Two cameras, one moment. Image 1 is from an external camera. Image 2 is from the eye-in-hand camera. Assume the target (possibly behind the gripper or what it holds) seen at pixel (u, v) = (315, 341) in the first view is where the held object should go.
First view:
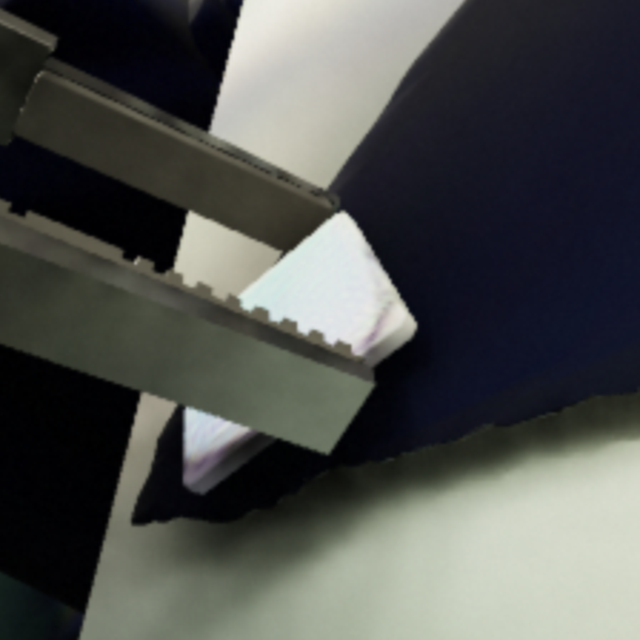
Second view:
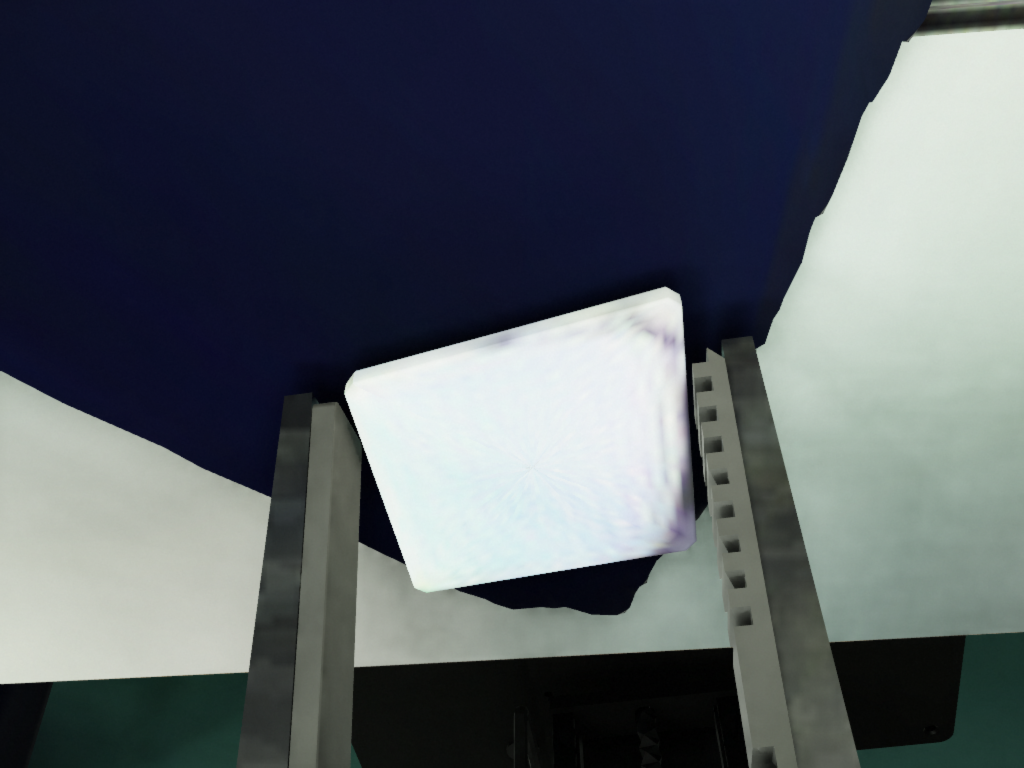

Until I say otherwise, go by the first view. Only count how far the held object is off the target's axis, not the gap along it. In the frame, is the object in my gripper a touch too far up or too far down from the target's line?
down

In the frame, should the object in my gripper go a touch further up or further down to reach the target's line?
up
